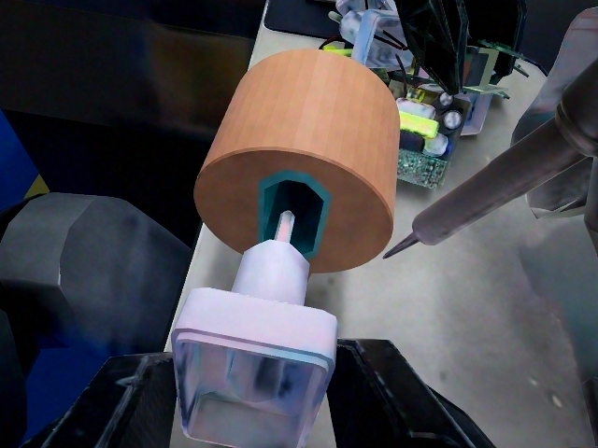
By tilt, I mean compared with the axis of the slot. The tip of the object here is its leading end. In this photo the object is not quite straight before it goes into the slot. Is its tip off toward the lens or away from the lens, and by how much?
Away from the lens, 13°

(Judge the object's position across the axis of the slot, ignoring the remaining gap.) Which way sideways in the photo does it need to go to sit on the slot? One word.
right
